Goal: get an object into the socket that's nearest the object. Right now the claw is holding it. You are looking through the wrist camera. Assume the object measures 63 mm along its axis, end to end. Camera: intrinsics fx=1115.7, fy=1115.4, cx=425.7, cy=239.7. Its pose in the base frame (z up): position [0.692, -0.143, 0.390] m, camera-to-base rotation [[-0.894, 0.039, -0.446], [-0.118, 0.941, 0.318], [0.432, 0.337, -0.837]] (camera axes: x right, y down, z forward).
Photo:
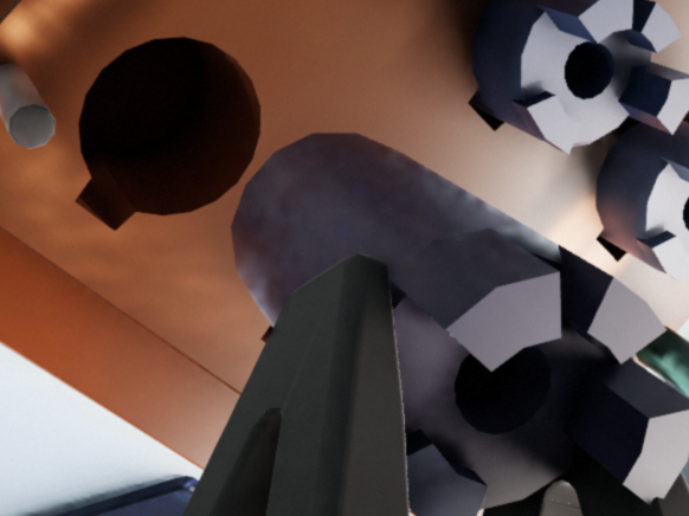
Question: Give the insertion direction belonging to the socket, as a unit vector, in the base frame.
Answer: [0.00, 0.00, -1.00]
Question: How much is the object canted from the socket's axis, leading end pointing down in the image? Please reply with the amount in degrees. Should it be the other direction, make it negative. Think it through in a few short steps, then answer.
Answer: Leading end at (334, 233)
50 mm back along its center line: (491, 375)
If it were straight, that would be at (521, 404)
The difference has a component of 34.7 px up in the image
At about 9.14 px/mm, that's 34.7 / 9.14 = 3.8 mm
Its back end leans asin(3.8 / 50) = 4° that way, so its leading end points down in the image
Answer: 4
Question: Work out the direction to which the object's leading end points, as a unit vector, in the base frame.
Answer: [-0.08, 0.07, -0.99]
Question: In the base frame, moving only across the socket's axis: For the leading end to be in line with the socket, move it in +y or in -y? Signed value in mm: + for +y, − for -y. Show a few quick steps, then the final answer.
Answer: Move right ≈ -13.1 mm, along [-0.99, -0.13, 0.00]
Move down in the image ≈ -4.1 mm, along [-0.13, 0.99, 0.00]
y: -13.1 × -0.13 + -4.1 × 0.99 = -2.4 mm
Answer: -2.4
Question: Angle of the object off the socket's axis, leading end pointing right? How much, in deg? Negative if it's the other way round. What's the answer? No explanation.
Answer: 4
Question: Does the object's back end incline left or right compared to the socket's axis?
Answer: Left
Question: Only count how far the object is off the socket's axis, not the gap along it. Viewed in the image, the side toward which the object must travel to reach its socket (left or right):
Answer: Left
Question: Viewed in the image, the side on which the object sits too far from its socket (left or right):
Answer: Right
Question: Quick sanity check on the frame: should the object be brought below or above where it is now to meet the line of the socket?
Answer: Above
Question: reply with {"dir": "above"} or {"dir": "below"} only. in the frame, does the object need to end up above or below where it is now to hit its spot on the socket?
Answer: {"dir": "above"}
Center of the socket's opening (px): (164, 138)
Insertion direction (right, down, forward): [-0.43, -0.34, 0.84]
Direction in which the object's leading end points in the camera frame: [-0.37, -0.28, 0.89]
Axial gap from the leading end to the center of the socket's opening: 40.3 mm
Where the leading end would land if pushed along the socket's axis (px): (245, 152)
